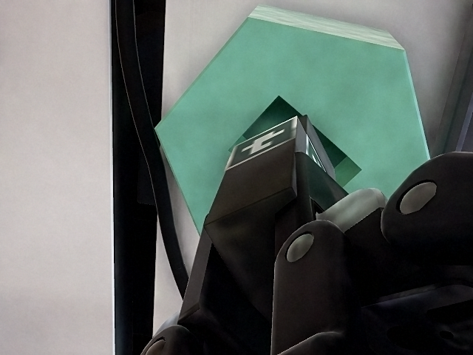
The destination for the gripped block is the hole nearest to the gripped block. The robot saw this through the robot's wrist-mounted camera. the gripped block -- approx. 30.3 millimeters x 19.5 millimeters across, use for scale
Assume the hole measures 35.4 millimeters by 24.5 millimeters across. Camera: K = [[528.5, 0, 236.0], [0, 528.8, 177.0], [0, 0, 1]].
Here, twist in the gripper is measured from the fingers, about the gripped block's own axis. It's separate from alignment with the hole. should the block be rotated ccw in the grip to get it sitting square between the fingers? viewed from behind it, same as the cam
yes
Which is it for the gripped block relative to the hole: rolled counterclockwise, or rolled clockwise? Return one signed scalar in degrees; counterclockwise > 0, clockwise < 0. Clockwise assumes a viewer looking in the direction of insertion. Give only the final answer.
-20.8
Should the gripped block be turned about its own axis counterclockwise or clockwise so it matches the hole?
counterclockwise
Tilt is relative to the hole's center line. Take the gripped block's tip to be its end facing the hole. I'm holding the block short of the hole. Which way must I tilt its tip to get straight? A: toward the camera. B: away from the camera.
A
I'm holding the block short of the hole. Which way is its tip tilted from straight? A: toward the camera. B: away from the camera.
B
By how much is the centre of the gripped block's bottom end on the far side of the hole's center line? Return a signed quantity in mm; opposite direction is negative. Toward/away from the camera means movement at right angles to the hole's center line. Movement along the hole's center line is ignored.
-2.6
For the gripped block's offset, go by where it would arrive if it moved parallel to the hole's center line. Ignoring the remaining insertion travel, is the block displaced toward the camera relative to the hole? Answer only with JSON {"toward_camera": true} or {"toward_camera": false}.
{"toward_camera": true}
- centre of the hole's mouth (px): (294, 159)
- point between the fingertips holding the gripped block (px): (284, 212)
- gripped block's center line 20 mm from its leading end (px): (290, 179)
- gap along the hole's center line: 2.9 mm
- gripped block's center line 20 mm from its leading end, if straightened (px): (290, 181)
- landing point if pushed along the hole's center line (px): (292, 152)
